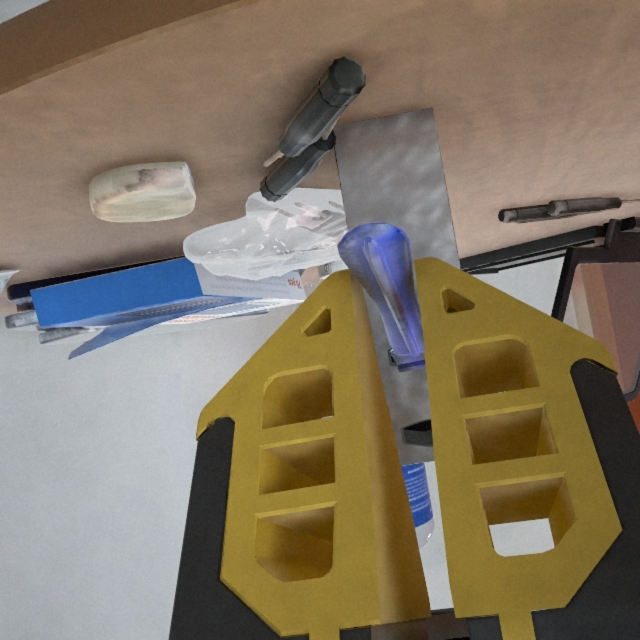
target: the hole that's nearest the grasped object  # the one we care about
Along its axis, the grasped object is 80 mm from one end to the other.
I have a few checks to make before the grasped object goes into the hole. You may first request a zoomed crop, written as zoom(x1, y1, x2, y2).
zoom(340, 280, 480, 420)
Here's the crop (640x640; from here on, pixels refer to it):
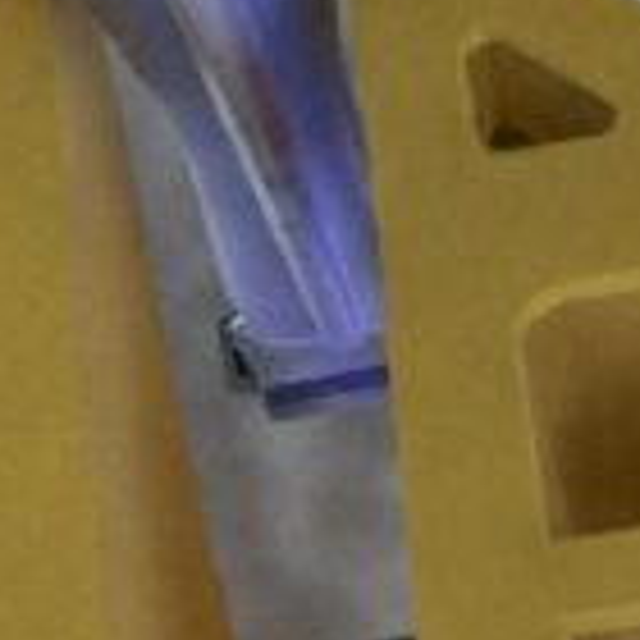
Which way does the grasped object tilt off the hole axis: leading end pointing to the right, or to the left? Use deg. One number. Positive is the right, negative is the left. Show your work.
Leading end at (370, 378)
50 mm back along its center line: (248, 86)
If it were straight, that would be at (426, 406)
The difference has a component of 174.7 px to the left
At about 25.45 px/mm, that's 174.7 / 25.45 = 6.9 mm
Its back end leans asin(6.9 / 50) = 8° that way, so its leading end points to the right
=> 8
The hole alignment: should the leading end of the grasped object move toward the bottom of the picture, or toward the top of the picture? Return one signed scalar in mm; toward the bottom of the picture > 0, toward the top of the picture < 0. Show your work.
Leading end at (370, 378), hole at (347, 340)
Gap along the axis ≈ 13.9 mm
Pushed straight in, it lands at (360, 373)
Its miss has a component of 32.8 px toward the bottom of the picture
Scale that way ≈ 17.49 px/mm
Offset = 32.8 / 17.49 = 1.9 mm
=> -1.9
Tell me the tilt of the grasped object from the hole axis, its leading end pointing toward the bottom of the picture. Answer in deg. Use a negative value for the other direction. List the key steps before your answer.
Leading end at (370, 378)
50 mm back along its center line: (248, 86)
If it were straight, that would be at (426, 406)
The difference has a component of 321.2 px toward the top of the picture
At about 25.28 px/mm, that's 321.2 / 25.28 = 12.7 mm
Its back end leans asin(12.7 / 50) = 15° that way, so its leading end points toward the bottom of the picture
=> 15
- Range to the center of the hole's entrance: 20.3 cm
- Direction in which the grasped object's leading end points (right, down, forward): [0.22, 0.29, 0.93]
